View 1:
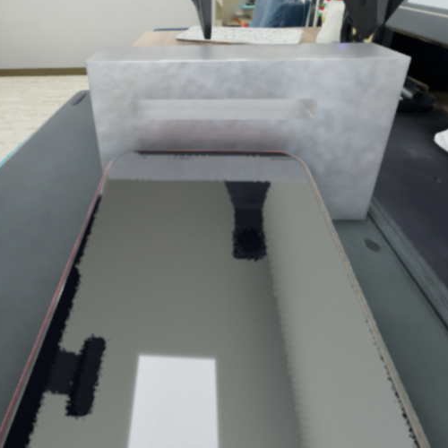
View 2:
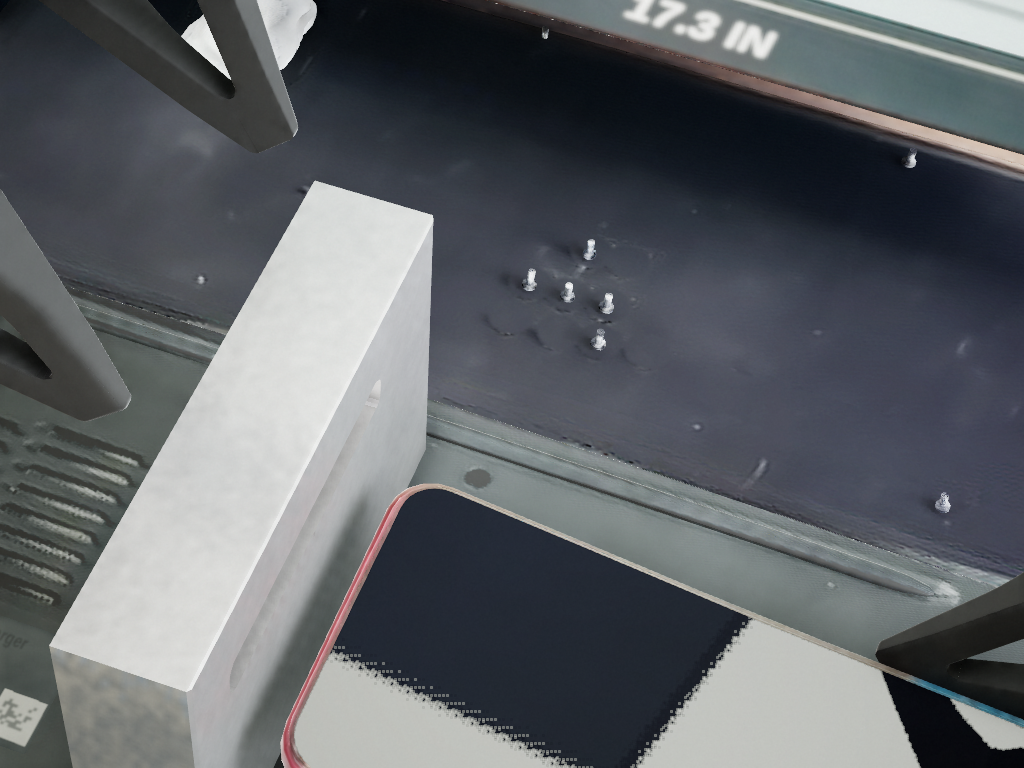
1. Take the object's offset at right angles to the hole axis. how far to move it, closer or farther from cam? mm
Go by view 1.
closer, 16.0 mm
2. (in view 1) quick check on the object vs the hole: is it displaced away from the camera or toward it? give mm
away from the camera, 16.0 mm
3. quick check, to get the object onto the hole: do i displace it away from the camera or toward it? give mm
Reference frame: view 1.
toward the camera, 16.0 mm
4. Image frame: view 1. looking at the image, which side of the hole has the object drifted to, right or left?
left
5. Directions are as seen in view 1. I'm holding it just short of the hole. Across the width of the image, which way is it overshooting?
To the left.
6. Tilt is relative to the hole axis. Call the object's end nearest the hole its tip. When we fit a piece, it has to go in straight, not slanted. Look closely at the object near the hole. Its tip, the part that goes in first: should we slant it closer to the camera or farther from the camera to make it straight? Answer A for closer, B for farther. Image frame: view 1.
B
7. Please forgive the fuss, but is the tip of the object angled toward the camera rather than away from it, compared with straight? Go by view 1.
Yes
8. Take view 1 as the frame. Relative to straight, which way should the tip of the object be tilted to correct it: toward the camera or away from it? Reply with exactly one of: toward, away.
away
